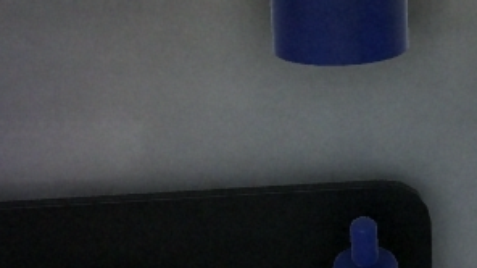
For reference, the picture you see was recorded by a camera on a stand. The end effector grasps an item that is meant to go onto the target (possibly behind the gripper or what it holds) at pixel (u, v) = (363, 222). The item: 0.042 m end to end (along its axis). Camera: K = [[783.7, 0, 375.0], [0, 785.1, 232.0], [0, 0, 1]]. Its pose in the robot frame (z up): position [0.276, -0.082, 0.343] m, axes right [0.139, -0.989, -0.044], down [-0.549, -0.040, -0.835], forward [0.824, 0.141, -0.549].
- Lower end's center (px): (341, 47)
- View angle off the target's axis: 57.5°
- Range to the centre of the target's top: 12.9 cm
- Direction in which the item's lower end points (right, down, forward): [0.03, 0.89, 0.46]
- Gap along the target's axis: 30.7 mm
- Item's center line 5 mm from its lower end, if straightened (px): (338, 12)
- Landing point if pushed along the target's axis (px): (354, 230)

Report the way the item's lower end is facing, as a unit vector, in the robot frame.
[-0.11, 0.00, -0.99]

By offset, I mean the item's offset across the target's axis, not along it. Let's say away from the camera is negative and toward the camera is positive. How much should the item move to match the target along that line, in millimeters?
-2.4 mm

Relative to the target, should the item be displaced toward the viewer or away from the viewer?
Away from the viewer

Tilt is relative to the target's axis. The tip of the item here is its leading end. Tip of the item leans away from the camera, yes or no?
No

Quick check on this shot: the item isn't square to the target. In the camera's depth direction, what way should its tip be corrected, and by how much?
Away from the camera, 5.9°

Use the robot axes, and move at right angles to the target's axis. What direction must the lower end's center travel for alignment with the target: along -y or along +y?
-y
